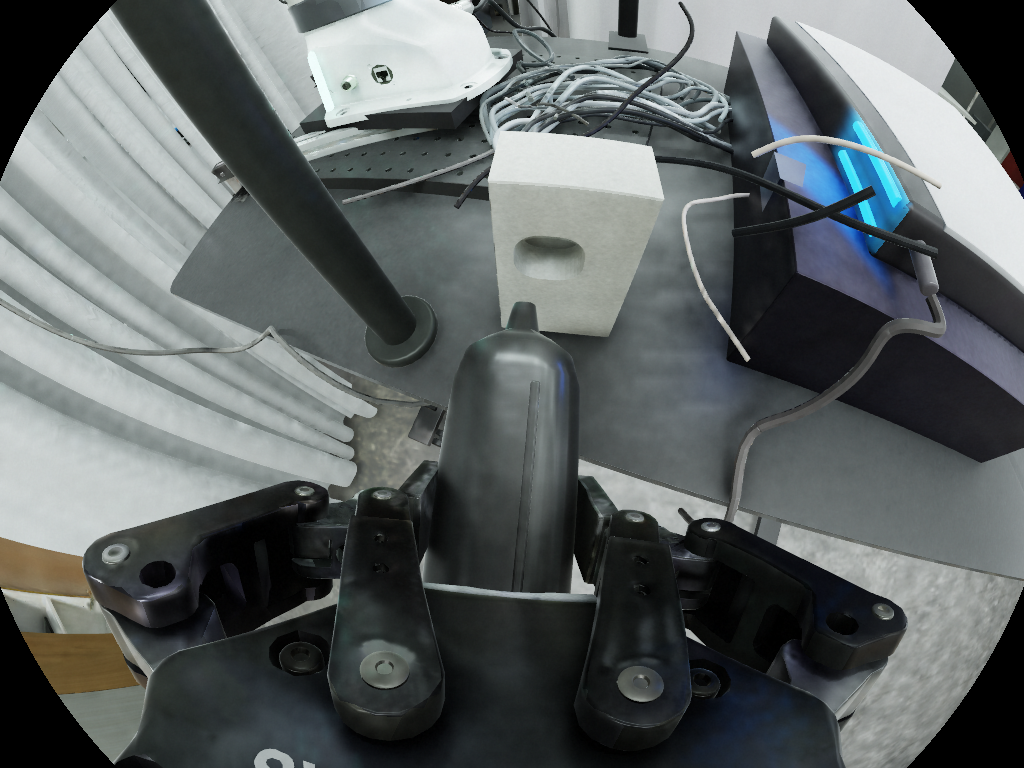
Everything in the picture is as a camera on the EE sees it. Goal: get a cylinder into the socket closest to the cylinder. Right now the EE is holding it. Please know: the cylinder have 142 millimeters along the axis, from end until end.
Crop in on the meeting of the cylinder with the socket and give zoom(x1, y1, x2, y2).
zoom(370, 100, 810, 540)
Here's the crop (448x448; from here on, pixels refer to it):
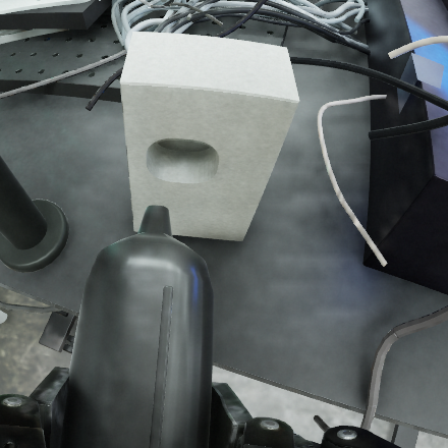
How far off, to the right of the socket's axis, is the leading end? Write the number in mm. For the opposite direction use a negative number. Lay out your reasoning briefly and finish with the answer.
Leading end at (157, 211), socket at (182, 162)
Gap along the axis ≈ 29.0 mm
Pushed straight in, it lands at (163, 157)
Its miss has a component of 19.1 px to the left
Scale that way ≈ 2.26 px/mm
Offset = 19.1 / 2.26 = 8.5 mm
Final answer: -8.5
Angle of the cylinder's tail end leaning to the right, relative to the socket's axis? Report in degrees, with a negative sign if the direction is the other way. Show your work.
Leading end at (157, 211)
50 mm back along its center line: (145, 331)
If it were straight, that would be at (143, 332)
The difference has a component of 2.1 px to the right
At about 2.86 px/mm, that's 2.1 / 2.86 = 0.7 mm
Its tail end leans asin(0.7 / 50) = 1° that way, so its leading end points to the left
Final answer: 1
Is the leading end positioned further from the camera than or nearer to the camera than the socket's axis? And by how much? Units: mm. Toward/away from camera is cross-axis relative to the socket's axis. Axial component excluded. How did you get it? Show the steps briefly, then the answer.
Leading end at (157, 211), socket at (182, 162)
Gap along the axis ≈ 29.0 mm
Pushed straight in, it lands at (163, 157)
Its miss has a component of 3.5 px nearer to the camera
Scale that way ≈ 1.42 px/mm
Offset = 3.5 / 1.42 = 2.5 mm
Final answer: nearer, 2.5 mm
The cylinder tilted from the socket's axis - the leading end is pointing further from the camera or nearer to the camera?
further
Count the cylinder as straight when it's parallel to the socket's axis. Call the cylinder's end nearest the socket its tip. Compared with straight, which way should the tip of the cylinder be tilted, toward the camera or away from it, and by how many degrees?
Toward the camera, 3°
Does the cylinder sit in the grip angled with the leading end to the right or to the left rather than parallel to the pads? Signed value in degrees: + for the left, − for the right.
0
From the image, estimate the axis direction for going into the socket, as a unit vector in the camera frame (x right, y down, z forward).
[0.11, -0.93, 0.35]
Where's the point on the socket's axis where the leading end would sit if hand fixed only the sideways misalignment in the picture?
(177, 216)
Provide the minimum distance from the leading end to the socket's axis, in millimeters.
8.8 mm
